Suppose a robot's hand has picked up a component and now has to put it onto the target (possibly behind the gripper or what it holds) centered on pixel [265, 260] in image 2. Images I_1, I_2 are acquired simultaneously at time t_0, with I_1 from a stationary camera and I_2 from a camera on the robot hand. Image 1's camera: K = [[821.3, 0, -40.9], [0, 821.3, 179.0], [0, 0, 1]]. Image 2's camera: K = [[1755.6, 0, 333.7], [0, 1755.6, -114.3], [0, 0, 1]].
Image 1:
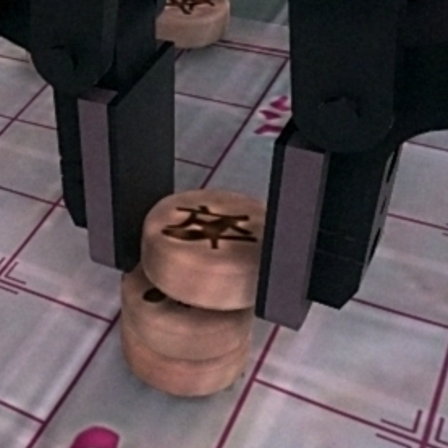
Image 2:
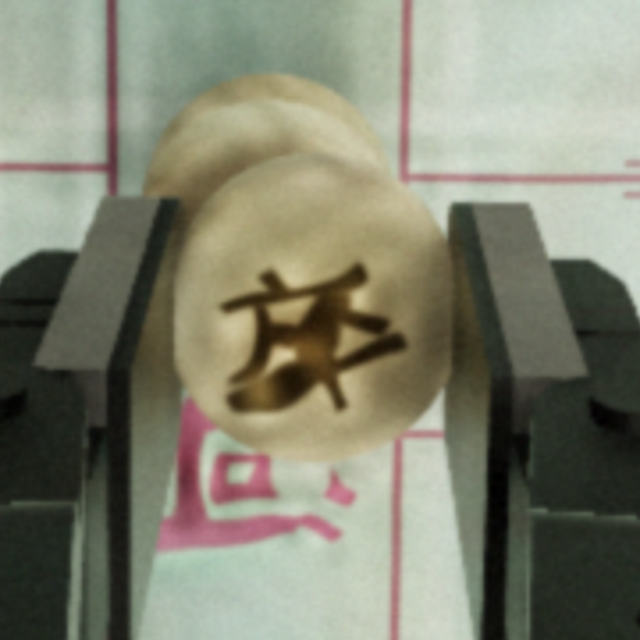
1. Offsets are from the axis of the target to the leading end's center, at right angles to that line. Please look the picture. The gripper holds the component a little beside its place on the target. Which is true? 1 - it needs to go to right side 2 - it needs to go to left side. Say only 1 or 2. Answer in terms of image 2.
2
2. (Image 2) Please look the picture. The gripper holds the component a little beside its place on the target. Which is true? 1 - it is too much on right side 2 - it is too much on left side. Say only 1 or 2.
1
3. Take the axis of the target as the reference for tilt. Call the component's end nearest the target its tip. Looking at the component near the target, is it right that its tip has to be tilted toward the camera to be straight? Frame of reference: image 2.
Yes
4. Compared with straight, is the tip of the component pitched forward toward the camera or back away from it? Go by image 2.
The tip is pitched back away from the camera.
